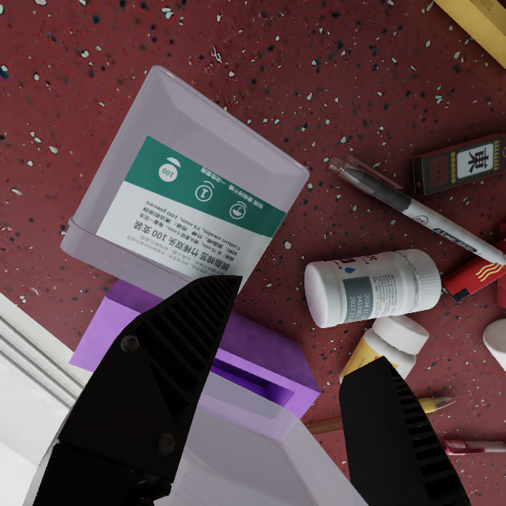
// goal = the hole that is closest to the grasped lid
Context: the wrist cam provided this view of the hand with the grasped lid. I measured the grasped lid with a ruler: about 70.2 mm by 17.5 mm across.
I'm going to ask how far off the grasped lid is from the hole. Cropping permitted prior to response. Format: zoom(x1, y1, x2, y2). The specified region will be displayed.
zoom(50, 206, 350, 506)
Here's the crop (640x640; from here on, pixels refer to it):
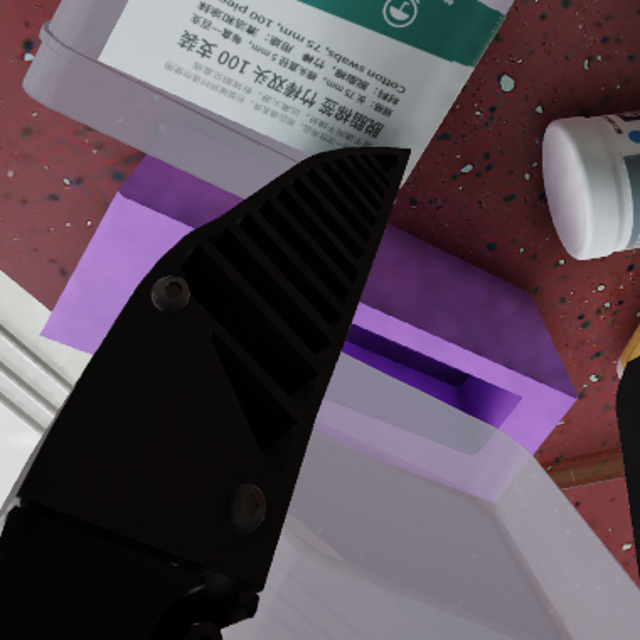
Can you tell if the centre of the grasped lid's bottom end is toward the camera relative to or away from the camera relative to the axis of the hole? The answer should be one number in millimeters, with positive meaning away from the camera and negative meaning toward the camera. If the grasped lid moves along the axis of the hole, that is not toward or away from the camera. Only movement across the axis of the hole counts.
-5.9
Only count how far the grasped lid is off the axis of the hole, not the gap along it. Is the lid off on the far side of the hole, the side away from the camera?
No
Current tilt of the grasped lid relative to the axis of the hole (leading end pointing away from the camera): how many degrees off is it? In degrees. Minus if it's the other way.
19
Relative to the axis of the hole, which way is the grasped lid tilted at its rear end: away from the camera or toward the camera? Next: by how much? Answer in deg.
toward, 19 degrees
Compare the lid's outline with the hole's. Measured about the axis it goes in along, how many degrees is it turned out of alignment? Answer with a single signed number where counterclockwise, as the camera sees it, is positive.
-2 degrees
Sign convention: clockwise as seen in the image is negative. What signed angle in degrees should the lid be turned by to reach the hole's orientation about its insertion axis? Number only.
2
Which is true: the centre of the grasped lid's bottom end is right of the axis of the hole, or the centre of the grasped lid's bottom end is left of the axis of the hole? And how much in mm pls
left, 0.7 mm
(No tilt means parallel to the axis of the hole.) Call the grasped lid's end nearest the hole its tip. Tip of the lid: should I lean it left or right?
Right.
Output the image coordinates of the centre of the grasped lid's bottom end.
(380, 415)
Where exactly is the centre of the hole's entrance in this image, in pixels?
(381, 379)
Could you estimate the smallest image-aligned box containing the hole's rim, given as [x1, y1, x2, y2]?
[223, 287, 523, 458]
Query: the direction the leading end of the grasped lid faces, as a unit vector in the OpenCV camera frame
[-0.27, 0.02, 0.96]
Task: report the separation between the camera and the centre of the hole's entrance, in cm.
17.4 cm
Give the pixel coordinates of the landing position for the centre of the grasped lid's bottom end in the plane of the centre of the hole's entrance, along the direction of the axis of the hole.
(377, 361)
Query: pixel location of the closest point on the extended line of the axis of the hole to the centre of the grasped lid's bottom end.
(384, 435)
